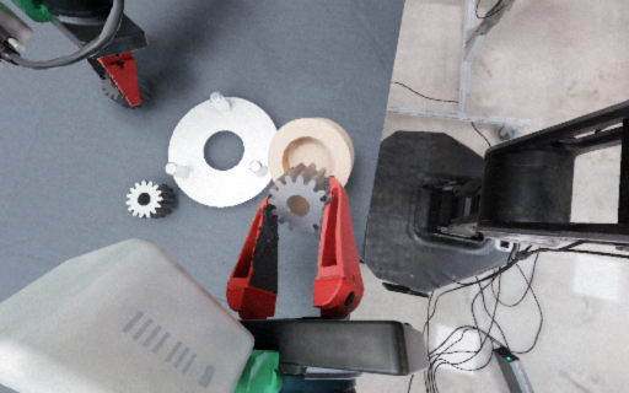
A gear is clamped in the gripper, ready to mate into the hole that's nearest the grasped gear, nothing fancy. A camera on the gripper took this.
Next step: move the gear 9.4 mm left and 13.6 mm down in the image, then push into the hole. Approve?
Not yet. That move goes the wrong way. Swing the gear's back end 4° right and 6° up in the image, pivoting on its leading end. Move the gear 9.4 mm left and 13.6 mm up in the image. Then push it straight in.

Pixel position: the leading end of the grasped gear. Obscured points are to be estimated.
(310, 189)

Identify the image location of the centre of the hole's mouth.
(307, 164)

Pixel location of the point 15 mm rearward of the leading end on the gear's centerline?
(303, 198)

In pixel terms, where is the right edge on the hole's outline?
(333, 165)

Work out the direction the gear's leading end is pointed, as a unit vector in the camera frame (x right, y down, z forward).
[0.30, -0.42, 0.86]

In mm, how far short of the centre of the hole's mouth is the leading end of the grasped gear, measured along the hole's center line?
Unclear at this size: about 12 to 32 mm. A closer look would help.

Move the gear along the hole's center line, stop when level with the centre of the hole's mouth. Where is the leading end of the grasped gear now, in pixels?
(318, 180)

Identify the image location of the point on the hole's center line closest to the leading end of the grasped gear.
(297, 170)
